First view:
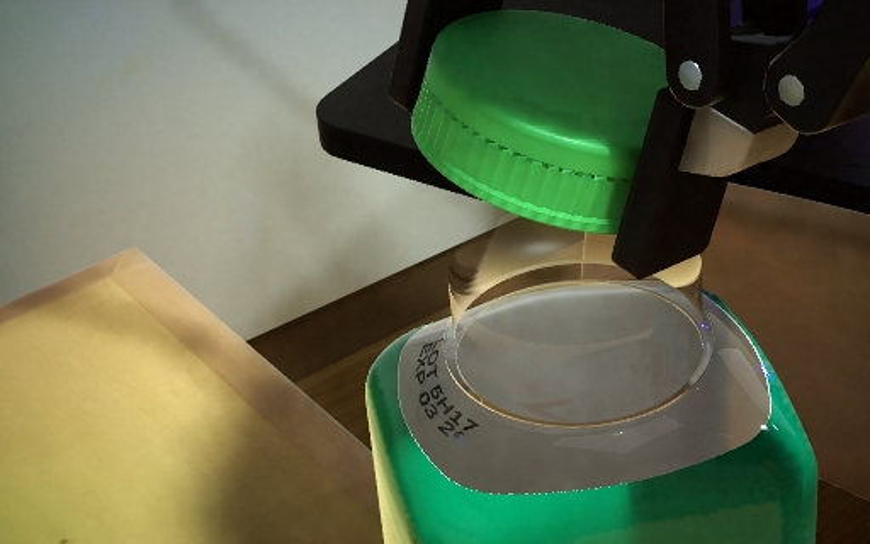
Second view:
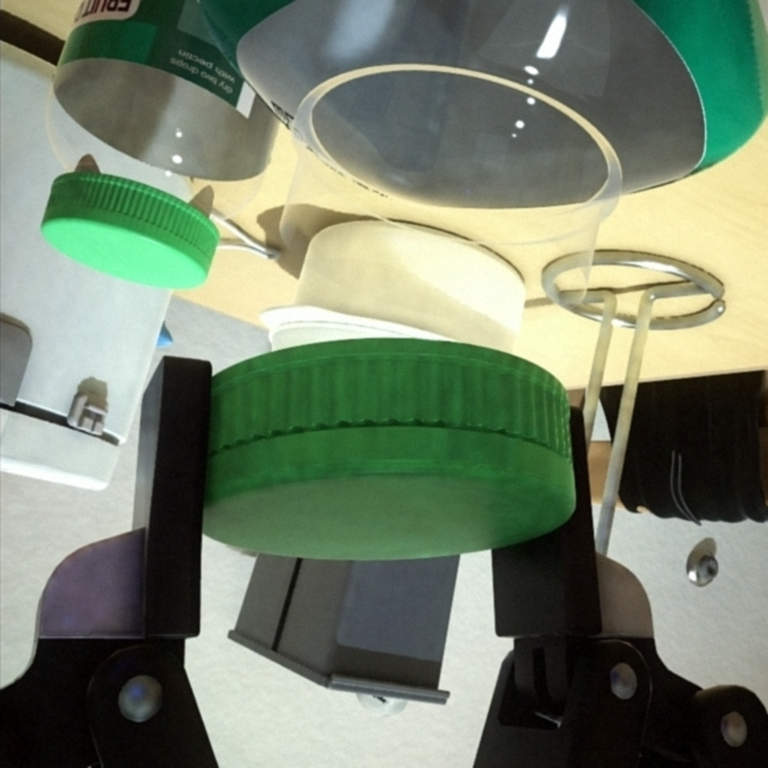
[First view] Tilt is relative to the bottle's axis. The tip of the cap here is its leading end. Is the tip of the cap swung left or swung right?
It's swung left.
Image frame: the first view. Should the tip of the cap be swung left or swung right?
It should be swung right.
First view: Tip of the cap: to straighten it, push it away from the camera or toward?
Away
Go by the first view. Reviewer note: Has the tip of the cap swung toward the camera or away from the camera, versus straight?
The tip has swung 4° toward the camera.
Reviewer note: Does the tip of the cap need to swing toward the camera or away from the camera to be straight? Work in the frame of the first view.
The tip needs to swing 4° away from the camera.
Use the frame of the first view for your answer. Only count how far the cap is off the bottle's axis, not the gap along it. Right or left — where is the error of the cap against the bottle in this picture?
Left
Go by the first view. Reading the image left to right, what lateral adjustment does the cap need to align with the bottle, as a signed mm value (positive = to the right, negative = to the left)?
+2.2 mm
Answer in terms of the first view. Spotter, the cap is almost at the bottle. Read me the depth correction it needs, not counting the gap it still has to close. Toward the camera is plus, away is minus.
+1.3 mm
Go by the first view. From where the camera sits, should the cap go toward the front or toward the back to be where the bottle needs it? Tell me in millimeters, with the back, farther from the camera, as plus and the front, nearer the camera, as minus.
-1.3 mm
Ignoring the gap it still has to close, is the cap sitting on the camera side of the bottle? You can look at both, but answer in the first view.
No
